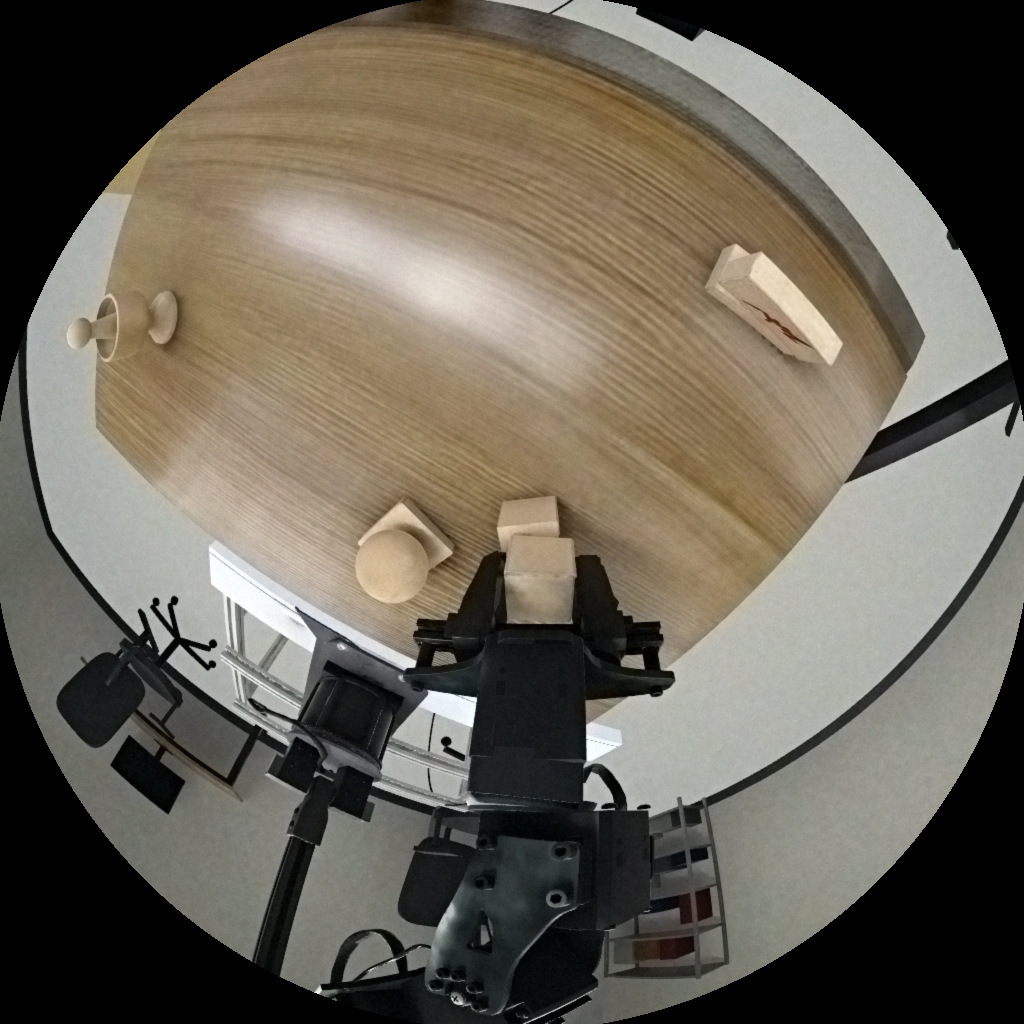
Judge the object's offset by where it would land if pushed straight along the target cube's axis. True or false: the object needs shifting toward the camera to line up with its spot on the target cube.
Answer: True

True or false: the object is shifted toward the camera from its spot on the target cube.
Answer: False

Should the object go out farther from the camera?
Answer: No

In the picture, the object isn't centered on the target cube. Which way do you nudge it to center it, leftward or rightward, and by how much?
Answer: Leftward, 5.3 mm

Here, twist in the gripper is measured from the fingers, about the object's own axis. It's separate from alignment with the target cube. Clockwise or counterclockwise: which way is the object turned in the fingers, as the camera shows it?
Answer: clockwise

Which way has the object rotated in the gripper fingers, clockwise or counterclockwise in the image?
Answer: Clockwise

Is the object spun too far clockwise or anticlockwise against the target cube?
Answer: clockwise

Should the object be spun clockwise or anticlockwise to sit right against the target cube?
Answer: anticlockwise
